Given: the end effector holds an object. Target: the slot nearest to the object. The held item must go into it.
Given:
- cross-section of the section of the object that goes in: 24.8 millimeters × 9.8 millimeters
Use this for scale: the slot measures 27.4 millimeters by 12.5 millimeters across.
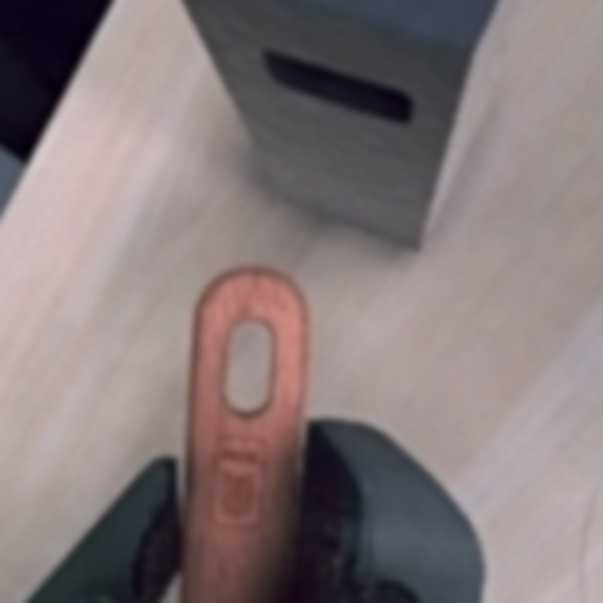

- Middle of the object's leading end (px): x=255, y=267
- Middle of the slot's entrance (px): x=337, y=88
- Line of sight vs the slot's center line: 68.2°
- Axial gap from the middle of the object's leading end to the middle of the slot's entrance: 31.1 mm
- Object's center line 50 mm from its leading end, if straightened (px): x=165, y=480
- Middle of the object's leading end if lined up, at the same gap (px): x=264, y=261
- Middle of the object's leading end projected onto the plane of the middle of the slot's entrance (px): x=318, y=117
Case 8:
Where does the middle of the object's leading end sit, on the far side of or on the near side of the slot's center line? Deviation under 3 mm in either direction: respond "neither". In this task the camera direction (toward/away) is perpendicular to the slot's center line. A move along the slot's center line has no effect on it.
Far side
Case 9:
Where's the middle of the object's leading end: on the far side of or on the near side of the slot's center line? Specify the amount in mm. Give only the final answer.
Far side, 15.2 mm
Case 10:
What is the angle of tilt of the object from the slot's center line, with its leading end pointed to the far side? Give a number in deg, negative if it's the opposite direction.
1.3
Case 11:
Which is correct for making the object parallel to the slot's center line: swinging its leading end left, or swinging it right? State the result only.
Right
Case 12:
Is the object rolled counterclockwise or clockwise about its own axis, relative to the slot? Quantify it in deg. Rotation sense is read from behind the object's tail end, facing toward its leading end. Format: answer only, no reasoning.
Clockwise, 13.9°
